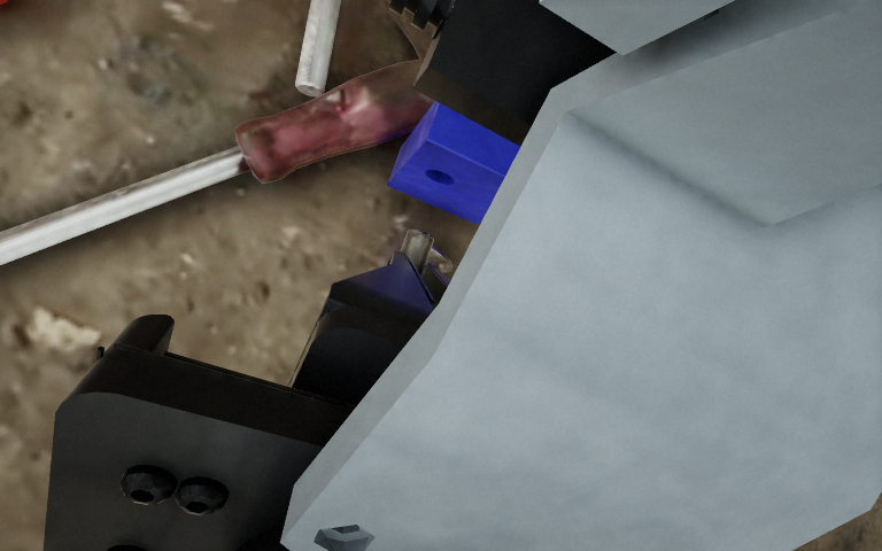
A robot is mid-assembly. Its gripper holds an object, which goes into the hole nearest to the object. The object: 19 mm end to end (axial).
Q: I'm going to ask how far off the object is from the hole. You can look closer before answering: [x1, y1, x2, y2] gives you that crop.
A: [360, 110, 530, 280]
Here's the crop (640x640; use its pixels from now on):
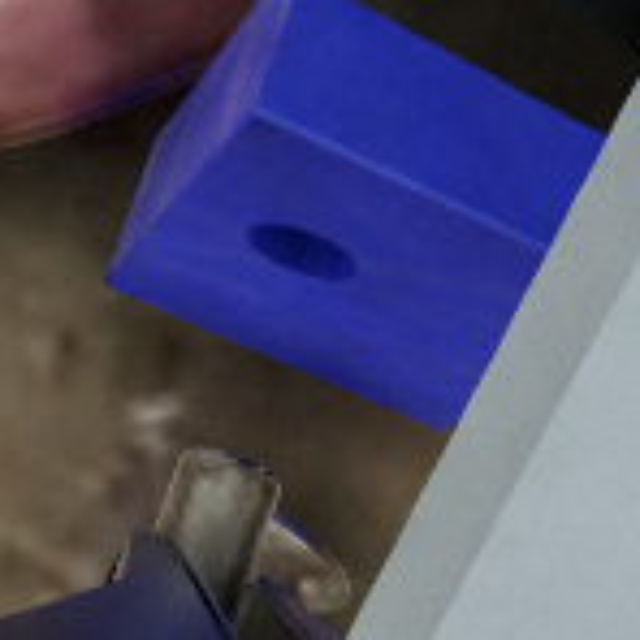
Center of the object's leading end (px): (233,465)
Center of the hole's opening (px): (301,252)
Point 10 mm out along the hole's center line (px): (269,343)
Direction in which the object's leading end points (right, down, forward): [0.32, -0.93, 0.16]
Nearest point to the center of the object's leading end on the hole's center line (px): (222,477)
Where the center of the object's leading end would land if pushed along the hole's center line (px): (316,231)
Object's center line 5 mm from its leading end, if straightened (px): (216,515)
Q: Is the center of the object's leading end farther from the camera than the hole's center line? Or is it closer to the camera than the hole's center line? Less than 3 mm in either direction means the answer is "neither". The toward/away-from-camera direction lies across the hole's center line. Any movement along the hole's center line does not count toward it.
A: Closer
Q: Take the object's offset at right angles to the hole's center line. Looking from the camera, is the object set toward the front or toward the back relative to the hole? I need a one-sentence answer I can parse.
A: It is set toward the front.
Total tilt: 1 degree
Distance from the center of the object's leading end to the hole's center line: 6.6 mm
